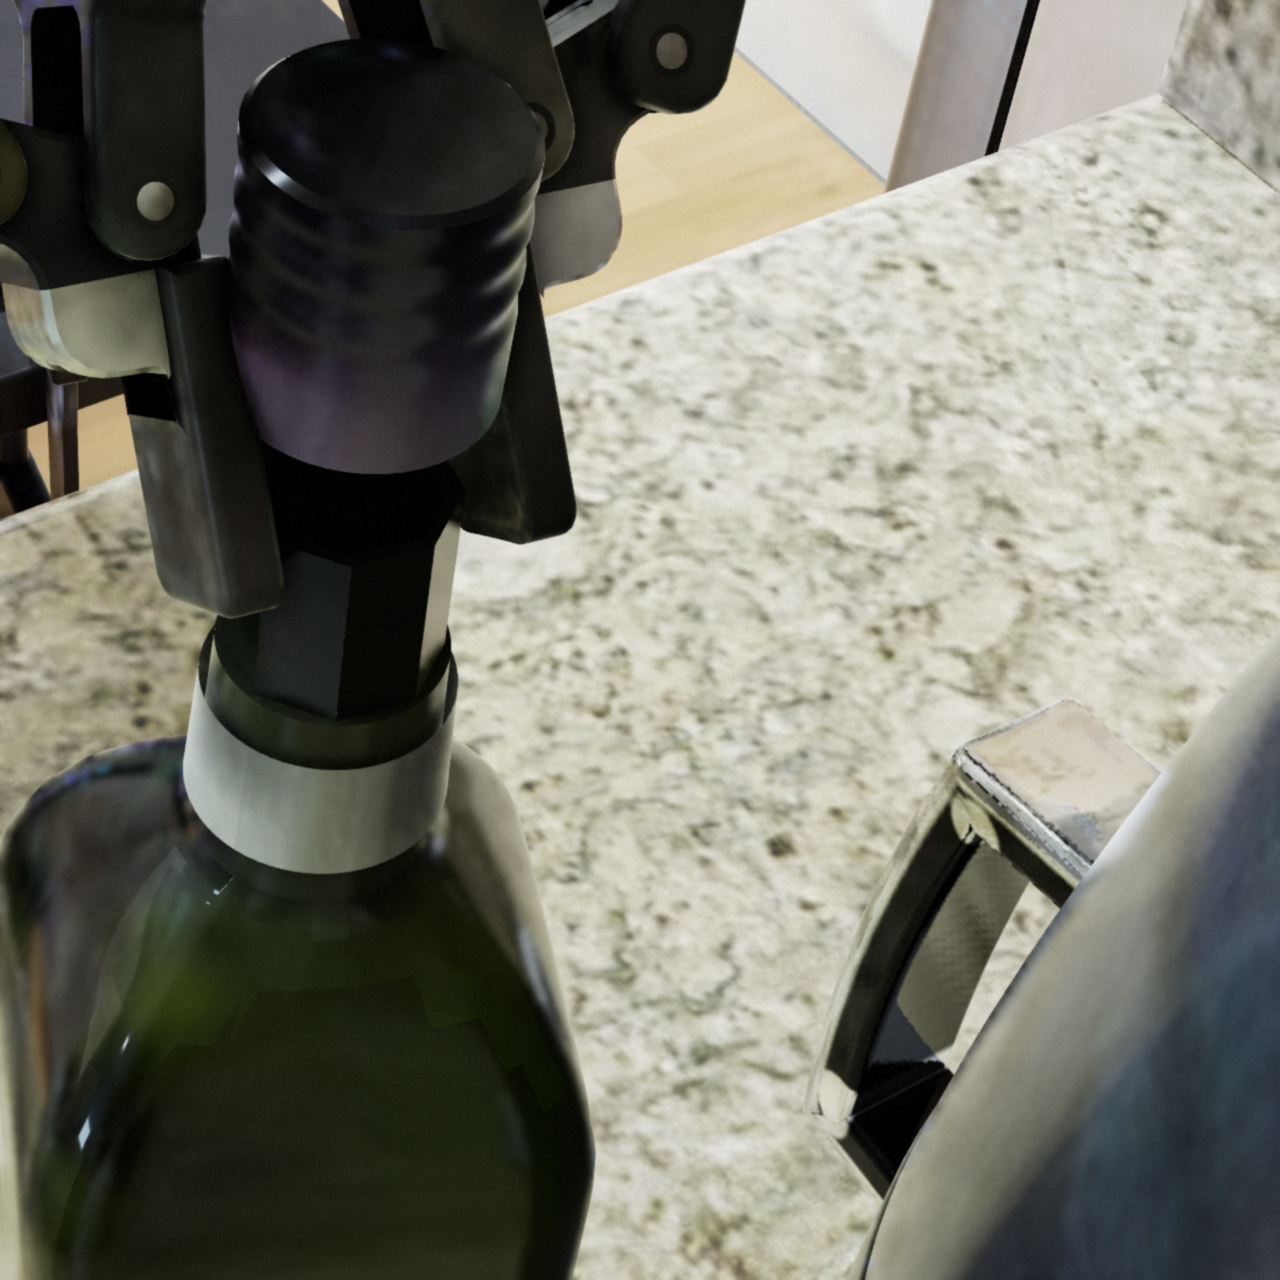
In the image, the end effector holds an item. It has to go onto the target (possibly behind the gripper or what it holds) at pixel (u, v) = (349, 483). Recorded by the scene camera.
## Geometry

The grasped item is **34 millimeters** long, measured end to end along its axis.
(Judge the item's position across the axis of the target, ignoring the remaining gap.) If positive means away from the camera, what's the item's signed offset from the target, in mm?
+2.9 mm
